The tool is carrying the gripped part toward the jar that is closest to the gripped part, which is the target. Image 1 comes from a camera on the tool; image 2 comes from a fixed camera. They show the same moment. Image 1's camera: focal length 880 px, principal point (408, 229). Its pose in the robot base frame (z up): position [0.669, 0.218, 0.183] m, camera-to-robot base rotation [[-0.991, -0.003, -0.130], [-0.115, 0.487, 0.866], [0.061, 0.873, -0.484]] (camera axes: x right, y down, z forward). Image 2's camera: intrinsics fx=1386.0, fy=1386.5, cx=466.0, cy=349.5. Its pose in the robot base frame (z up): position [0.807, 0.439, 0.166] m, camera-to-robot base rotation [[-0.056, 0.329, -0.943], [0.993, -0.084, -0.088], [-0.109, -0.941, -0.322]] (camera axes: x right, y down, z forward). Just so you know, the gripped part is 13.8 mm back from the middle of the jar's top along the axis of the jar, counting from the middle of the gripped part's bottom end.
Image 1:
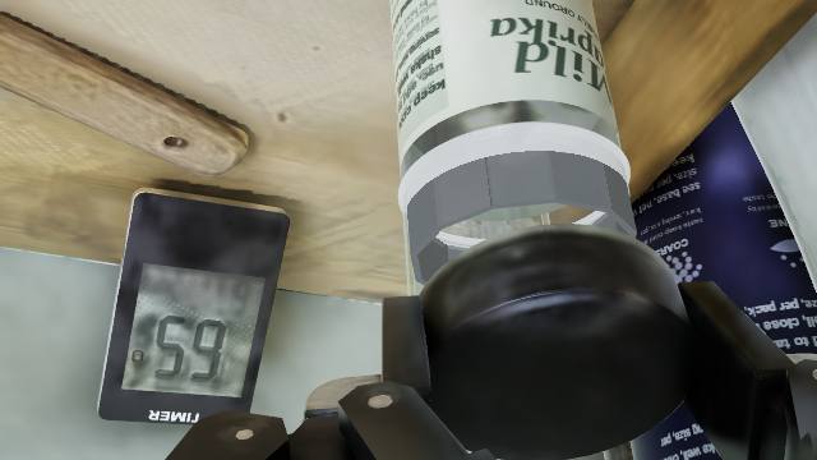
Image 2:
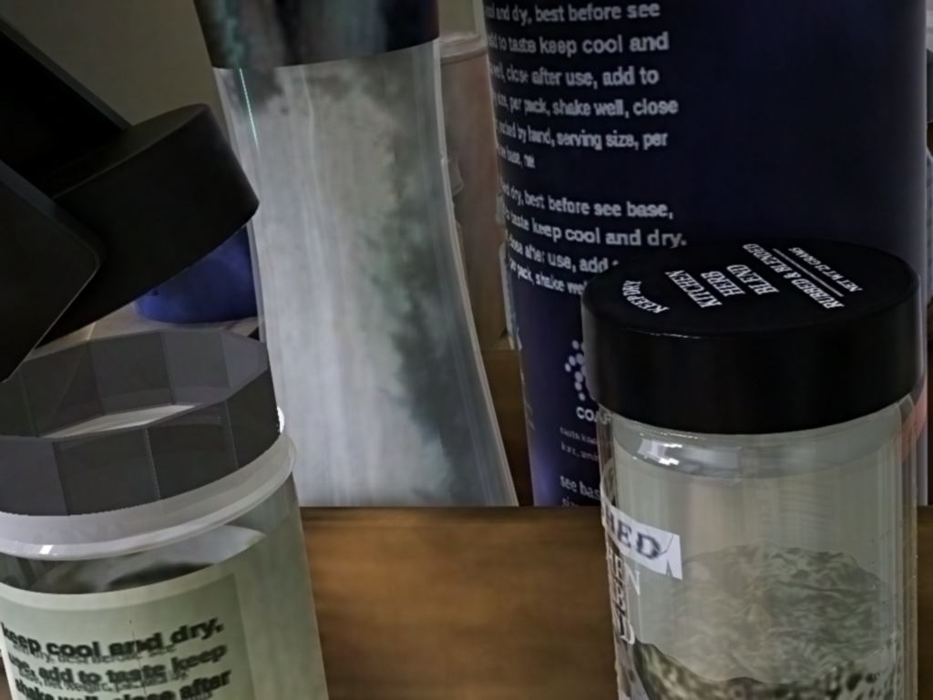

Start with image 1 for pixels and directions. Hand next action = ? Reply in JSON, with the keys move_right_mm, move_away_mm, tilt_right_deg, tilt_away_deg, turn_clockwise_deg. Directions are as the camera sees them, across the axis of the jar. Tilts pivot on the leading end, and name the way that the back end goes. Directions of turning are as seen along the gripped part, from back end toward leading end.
{"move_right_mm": -2.4, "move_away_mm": -0.4, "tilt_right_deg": -3, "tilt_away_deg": 18, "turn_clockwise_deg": 0}
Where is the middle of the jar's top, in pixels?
(522, 257)
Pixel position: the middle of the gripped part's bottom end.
(543, 320)
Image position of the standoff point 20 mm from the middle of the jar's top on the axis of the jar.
(535, 351)
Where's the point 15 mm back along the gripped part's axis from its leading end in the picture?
(557, 382)
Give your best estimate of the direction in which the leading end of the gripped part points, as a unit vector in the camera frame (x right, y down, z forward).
[-0.05, -0.68, 0.73]
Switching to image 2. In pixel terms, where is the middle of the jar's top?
(113, 379)
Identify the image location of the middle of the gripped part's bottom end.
(97, 282)
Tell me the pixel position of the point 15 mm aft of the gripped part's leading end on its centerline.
(44, 188)
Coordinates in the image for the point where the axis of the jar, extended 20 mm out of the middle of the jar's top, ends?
(85, 244)
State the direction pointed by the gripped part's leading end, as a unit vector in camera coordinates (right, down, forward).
[0.41, 0.85, 0.32]
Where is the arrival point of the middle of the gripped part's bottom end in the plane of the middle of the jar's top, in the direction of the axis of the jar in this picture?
(116, 373)
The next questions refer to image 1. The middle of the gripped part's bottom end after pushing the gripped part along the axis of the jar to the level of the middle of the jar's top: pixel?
(534, 256)
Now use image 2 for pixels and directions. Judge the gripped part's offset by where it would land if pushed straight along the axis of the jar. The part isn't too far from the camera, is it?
Yes, it is.
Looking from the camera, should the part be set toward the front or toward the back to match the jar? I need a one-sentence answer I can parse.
It should be set toward the front.
